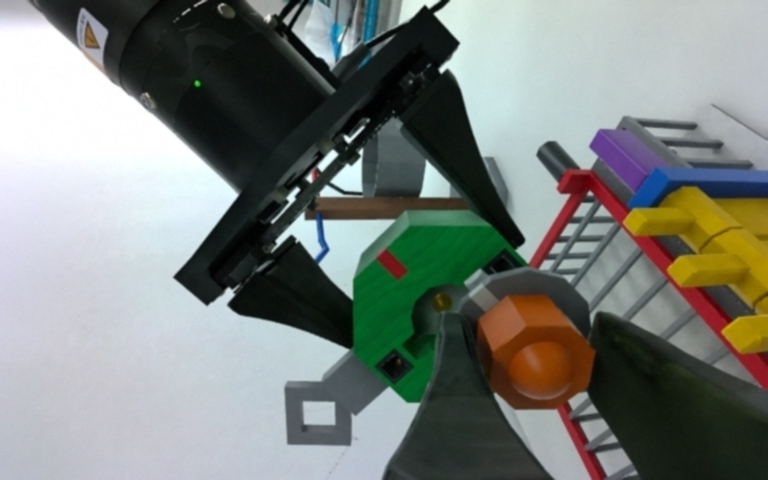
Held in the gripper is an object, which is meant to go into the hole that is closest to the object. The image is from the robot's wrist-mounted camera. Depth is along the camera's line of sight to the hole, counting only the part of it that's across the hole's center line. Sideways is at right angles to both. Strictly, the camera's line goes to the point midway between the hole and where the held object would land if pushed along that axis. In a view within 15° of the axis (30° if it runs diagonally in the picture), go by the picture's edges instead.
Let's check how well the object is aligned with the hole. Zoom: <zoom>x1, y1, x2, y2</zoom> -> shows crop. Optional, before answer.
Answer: <zoom>310, 140, 650, 480</zoom>
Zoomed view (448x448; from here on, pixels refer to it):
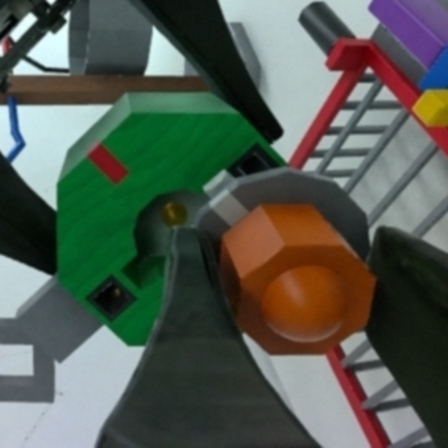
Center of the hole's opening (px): (181, 235)
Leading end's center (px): (258, 221)
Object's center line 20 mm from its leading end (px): (284, 267)
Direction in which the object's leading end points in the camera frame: [0.00, -0.34, 0.94]
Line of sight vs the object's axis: 33°
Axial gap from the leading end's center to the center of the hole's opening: 7 mm
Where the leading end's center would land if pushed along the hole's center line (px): (251, 211)
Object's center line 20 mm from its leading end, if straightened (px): (284, 254)

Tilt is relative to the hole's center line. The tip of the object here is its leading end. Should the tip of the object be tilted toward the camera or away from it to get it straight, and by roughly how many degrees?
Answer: Away from the camera, 8°

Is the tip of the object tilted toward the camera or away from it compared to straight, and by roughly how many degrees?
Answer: Toward the camera, 8°
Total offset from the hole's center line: 19 mm
